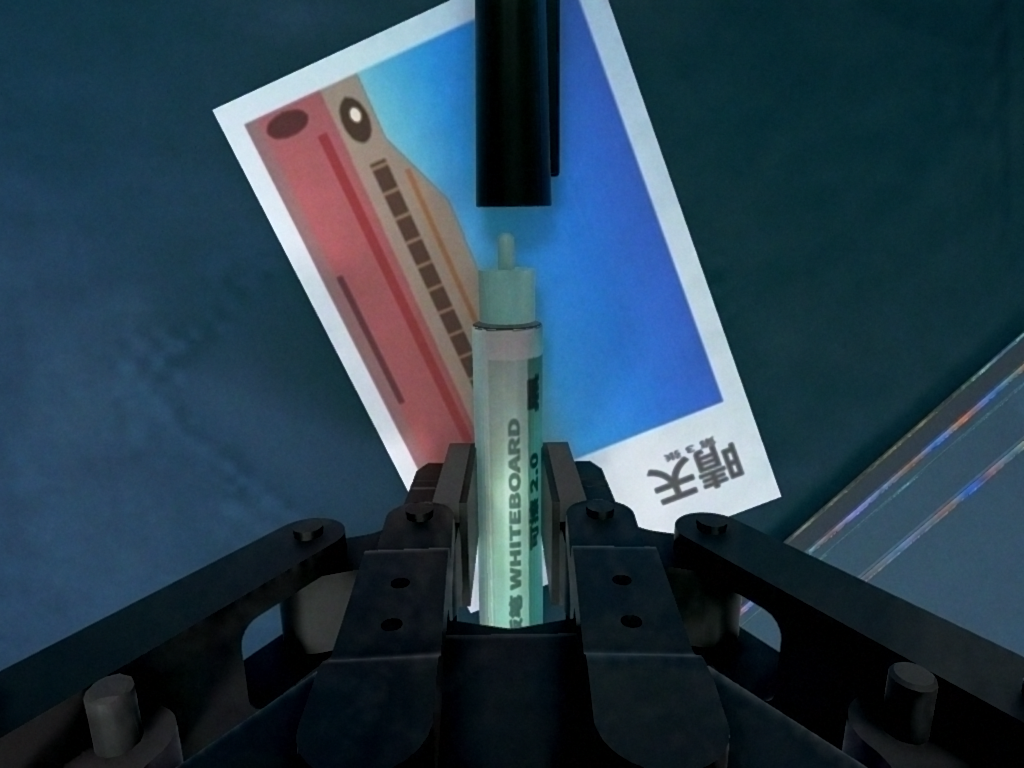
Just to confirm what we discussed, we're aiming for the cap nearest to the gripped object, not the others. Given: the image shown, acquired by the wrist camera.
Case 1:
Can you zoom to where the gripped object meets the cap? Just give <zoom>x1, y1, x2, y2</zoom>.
<zoom>370, 170, 620, 420</zoom>
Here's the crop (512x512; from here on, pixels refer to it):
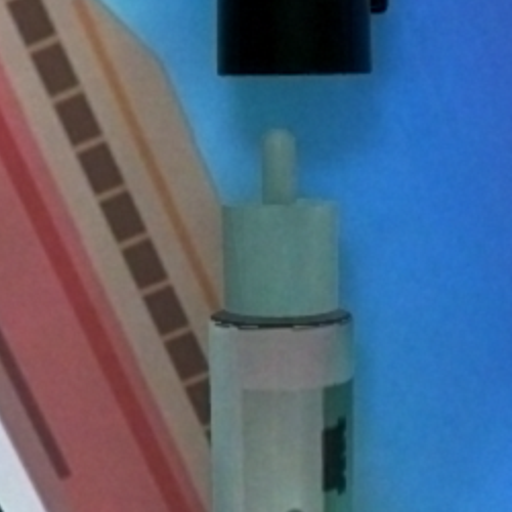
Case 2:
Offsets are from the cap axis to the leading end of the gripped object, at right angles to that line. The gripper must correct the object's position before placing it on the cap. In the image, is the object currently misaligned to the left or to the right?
To the left
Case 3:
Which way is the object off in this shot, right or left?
It's off to the left.
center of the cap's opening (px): [294, 75]
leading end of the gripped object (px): [278, 128]
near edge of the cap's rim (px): [295, 75]
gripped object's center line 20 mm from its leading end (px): [281, 315]
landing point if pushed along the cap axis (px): [277, 75]
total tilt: 1°
